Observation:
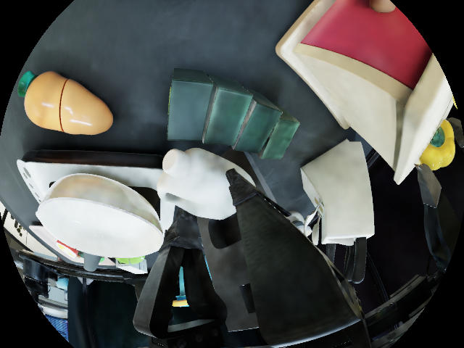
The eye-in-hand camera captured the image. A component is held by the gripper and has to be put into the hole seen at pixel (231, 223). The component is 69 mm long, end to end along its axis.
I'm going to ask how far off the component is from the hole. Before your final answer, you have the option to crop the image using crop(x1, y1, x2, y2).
crop(90, 130, 260, 300)
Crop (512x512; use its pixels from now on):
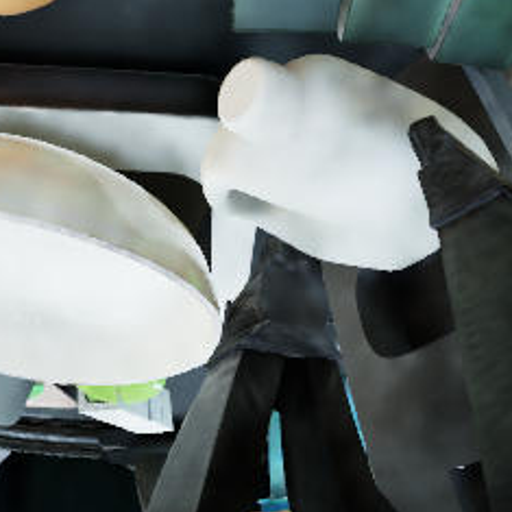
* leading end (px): (426, 199)
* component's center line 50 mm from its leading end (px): (293, 147)
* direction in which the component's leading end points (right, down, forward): [0.48, 0.29, 0.83]
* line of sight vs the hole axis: 36 deg
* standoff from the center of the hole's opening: 3.4 mm
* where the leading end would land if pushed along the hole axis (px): (434, 203)

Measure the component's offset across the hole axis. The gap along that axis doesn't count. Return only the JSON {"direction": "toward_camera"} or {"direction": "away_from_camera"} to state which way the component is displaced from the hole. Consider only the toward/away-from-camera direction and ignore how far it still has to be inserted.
{"direction": "away_from_camera"}

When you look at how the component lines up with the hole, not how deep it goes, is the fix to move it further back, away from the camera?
No

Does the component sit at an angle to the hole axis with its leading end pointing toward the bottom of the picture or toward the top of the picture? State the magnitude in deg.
up, 6 deg

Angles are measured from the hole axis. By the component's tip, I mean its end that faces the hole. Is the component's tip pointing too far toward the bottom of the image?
No

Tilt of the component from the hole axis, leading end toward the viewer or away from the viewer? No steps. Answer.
away

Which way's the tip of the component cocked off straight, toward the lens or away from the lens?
Away
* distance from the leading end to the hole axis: 21.5 mm
